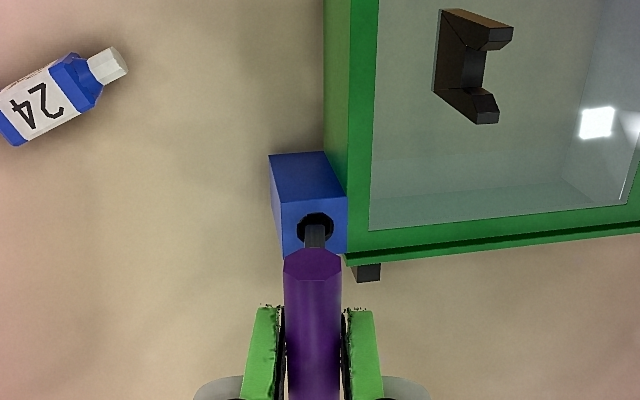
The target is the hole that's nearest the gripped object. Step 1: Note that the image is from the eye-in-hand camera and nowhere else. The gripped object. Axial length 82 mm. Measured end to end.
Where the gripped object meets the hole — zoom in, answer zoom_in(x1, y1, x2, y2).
zoom_in(260, 200, 360, 300)
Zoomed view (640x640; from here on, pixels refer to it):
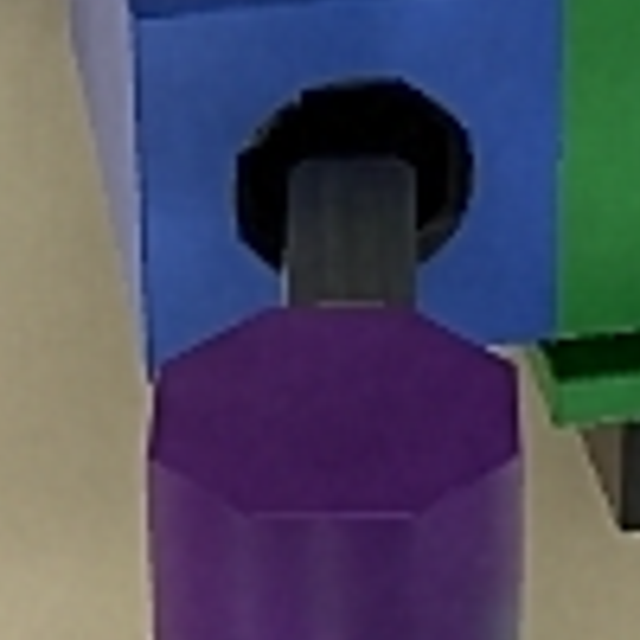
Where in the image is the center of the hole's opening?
(354, 186)
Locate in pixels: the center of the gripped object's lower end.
(353, 195)
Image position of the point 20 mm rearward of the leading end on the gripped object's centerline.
(351, 367)
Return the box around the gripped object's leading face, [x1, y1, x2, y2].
[297, 148, 407, 242]
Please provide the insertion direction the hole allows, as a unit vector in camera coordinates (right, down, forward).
[-0.19, -0.46, 0.87]
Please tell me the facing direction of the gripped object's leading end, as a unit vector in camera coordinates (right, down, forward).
[0.00, -0.46, 0.89]
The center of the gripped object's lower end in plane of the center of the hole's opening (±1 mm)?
Yes
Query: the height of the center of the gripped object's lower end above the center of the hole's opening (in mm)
1.0 mm
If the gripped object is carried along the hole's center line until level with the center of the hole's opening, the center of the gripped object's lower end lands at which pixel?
(350, 188)
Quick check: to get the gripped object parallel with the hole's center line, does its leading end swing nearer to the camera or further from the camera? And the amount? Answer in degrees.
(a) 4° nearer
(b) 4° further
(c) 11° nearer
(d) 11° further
a
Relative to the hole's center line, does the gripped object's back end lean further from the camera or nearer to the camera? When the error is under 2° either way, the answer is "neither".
Nearer
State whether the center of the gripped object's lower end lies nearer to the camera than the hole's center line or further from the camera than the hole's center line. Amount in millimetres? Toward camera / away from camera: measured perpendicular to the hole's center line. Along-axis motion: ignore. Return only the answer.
Further, 0.1 mm
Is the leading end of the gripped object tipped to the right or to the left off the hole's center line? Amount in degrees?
Right, 10°
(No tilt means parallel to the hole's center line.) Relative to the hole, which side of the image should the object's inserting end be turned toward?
Left
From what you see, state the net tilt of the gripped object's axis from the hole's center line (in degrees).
11°
